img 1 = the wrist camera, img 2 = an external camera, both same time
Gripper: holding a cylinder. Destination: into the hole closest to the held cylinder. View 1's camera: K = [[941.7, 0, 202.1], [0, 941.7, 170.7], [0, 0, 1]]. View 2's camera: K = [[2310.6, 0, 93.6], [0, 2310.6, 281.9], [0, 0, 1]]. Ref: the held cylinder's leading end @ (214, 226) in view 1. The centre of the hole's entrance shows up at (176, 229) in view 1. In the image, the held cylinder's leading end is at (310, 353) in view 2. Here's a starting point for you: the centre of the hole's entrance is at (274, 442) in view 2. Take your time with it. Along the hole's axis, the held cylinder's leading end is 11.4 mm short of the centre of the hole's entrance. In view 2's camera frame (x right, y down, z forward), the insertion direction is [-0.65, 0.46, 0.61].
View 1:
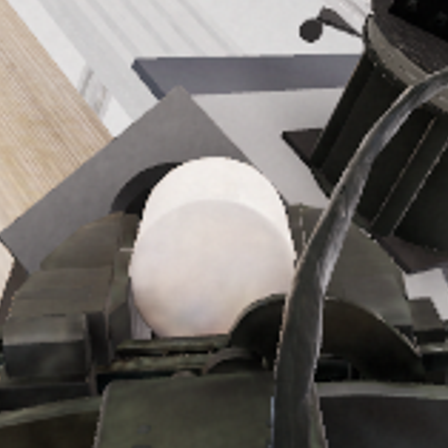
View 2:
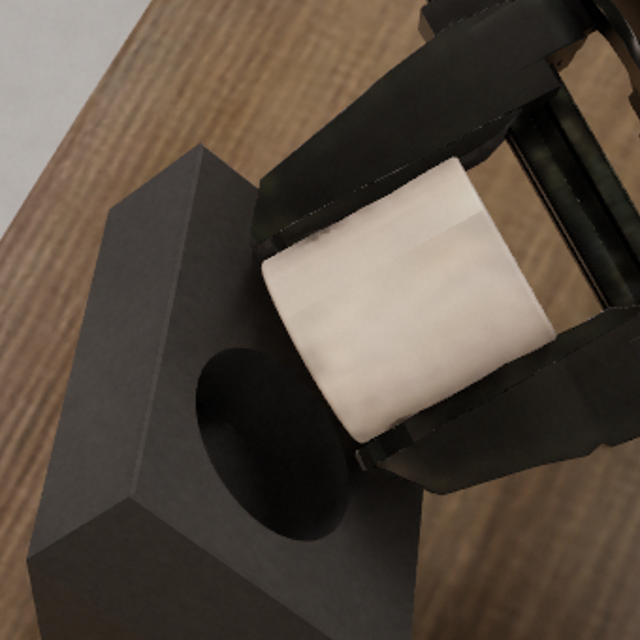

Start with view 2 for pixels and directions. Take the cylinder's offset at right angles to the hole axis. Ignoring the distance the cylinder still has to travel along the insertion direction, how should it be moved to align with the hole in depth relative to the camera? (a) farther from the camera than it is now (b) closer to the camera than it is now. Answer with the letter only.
b
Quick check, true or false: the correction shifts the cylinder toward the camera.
True
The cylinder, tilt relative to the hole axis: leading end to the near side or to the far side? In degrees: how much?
Near side, 28°
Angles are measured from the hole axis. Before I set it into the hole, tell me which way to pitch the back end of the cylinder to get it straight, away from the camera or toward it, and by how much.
Toward the camera by 28°
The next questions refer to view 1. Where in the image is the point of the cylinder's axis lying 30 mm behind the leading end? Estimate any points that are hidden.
(213, 278)
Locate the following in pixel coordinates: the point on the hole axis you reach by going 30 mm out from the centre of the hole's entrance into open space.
(168, 196)
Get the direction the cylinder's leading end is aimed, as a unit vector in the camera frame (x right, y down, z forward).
[0.02, -0.23, 0.97]
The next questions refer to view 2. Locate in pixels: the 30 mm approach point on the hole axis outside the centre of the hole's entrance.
(430, 349)
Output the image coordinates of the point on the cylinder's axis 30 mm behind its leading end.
(501, 249)
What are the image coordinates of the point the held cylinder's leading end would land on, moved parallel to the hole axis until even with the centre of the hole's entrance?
(254, 388)
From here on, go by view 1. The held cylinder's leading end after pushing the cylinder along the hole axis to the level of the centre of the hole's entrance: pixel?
(215, 237)
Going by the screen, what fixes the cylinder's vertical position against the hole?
Bring it higher
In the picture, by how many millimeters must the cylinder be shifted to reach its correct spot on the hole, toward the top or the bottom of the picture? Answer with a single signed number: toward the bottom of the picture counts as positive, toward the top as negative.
-2 mm
